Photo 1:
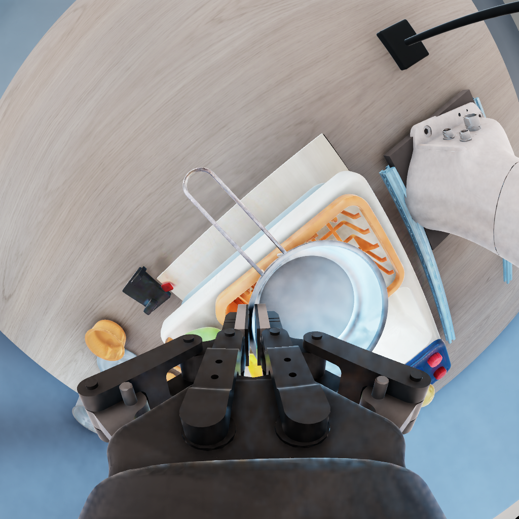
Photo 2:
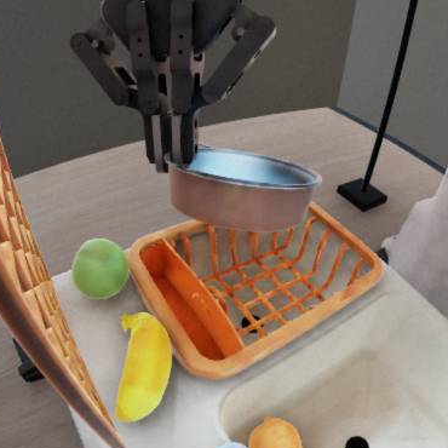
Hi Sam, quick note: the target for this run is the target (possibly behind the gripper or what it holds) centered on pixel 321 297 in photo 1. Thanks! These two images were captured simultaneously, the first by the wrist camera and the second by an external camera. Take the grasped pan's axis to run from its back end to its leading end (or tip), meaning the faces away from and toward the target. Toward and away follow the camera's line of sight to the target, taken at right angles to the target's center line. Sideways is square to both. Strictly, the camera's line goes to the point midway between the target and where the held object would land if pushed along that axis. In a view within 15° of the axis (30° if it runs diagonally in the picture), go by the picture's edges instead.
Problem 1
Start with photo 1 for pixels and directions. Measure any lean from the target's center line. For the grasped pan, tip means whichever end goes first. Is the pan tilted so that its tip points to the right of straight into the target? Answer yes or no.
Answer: no

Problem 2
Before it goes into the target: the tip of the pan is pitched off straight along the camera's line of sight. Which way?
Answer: Away from the lens

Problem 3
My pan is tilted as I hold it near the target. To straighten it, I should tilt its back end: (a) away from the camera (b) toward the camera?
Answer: a

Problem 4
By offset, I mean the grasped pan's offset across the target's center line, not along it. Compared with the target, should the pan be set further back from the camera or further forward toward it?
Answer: Further back

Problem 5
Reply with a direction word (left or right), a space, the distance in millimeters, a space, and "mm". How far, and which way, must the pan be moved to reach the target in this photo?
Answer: right 11.7 mm

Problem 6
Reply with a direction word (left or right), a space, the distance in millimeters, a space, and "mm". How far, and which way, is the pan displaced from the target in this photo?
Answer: left 11.7 mm

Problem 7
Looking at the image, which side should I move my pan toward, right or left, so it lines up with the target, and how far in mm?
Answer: Right, 11.7 mm
